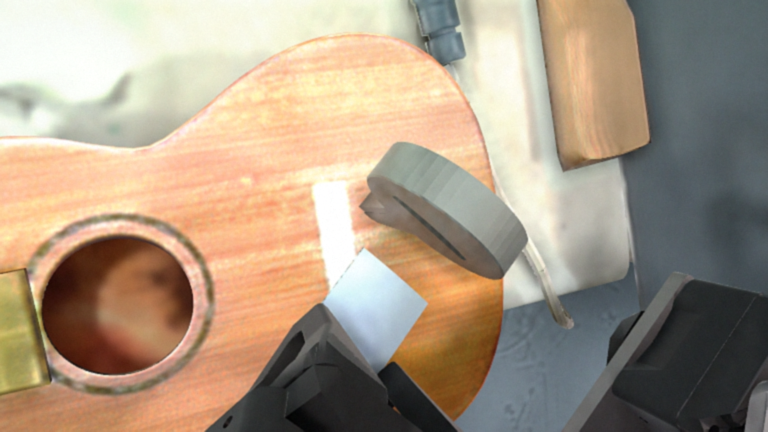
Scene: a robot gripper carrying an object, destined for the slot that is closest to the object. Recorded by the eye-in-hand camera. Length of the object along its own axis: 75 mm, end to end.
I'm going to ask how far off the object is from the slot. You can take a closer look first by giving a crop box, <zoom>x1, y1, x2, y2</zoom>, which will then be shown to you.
<zoom>350, 140, 570, 360</zoom>
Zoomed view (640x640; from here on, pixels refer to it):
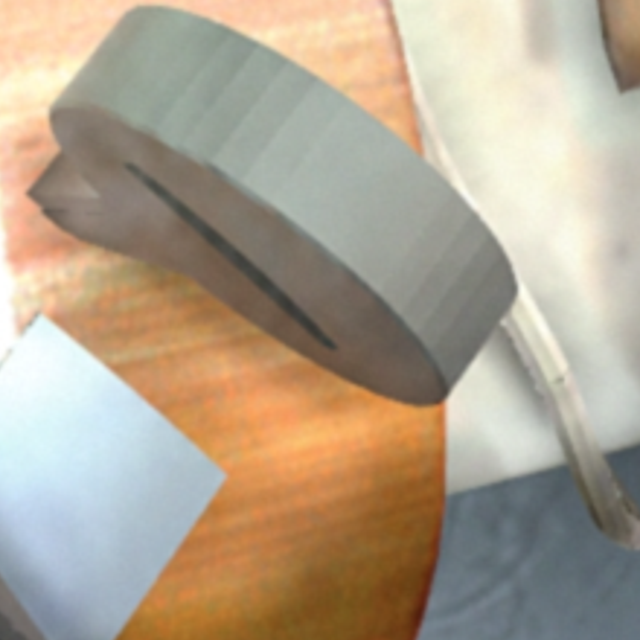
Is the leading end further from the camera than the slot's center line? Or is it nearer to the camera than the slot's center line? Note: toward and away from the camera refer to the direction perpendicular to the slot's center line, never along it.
further
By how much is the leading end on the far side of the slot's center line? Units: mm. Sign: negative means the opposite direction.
6.1
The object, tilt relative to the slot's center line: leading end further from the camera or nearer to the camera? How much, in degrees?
further, 4°
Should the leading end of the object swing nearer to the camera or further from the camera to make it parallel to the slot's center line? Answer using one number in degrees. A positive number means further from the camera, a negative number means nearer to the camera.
-4
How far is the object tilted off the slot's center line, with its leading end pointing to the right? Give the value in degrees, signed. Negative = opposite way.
-1
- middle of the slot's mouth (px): (238, 260)
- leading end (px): (136, 396)
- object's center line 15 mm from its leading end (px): (66, 491)
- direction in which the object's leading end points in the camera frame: [0.58, -0.77, 0.25]
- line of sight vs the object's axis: 79°
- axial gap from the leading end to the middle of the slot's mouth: 20.9 mm
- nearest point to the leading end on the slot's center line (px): (139, 392)
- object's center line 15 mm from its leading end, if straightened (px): (64, 490)
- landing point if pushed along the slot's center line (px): (232, 267)
